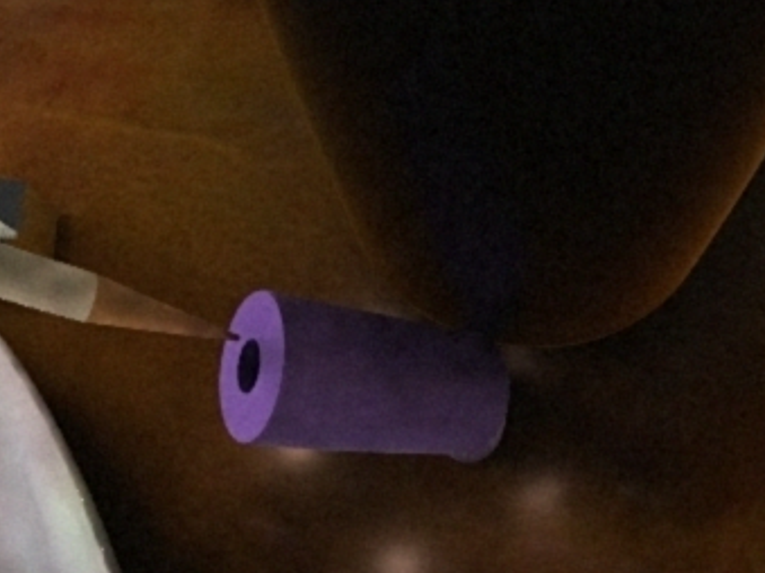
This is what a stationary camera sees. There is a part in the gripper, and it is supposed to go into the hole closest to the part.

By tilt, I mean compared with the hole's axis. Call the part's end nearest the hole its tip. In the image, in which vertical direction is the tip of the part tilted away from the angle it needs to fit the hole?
Down
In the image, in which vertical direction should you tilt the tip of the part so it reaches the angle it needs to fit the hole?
Up
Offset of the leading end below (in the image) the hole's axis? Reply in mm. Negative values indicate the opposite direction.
-3
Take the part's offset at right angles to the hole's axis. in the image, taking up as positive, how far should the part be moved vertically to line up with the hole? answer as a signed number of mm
-3 mm
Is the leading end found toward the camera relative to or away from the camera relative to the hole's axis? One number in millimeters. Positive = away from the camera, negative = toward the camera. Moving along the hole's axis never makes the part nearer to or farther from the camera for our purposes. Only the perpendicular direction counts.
0
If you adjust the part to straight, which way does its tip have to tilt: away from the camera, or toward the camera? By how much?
Toward the camera, 7 degrees
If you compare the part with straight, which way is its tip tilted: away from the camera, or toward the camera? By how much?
Away from the camera, 7 degrees
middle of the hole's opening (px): (248, 366)
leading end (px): (238, 338)
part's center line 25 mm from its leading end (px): (56, 287)
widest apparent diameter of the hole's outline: 55 px
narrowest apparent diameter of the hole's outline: 22 px
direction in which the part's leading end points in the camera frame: [0.71, 0.29, 0.65]
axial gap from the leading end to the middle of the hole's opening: 2 mm
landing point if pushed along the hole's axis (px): (251, 340)
